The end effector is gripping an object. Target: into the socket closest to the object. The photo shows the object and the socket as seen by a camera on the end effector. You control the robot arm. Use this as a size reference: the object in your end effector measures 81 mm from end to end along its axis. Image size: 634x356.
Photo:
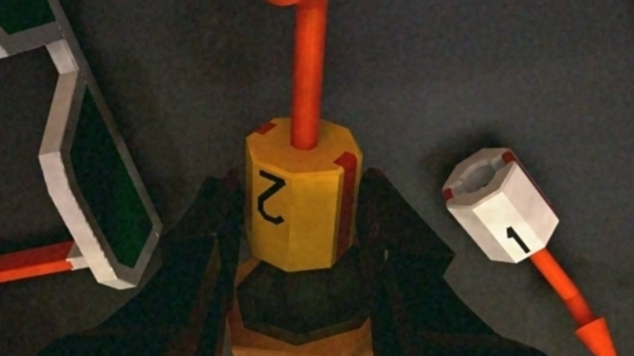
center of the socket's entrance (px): [311, 287]
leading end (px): [298, 238]
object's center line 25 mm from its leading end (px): [303, 150]
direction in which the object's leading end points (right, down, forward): [-0.06, 0.81, 0.58]
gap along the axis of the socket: 13.9 mm
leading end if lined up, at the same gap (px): [301, 243]
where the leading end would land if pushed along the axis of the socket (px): [308, 282]
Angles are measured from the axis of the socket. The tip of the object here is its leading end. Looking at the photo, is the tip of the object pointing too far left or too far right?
It's pointing too far left.
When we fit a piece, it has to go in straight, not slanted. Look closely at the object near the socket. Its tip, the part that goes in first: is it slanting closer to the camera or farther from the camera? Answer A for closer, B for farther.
B
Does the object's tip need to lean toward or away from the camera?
It needs to lean toward the camera.
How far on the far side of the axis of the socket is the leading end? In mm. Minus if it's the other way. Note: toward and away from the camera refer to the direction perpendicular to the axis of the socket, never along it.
2.0
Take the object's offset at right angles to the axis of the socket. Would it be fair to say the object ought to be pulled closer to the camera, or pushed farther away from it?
pulled
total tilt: 12.6°
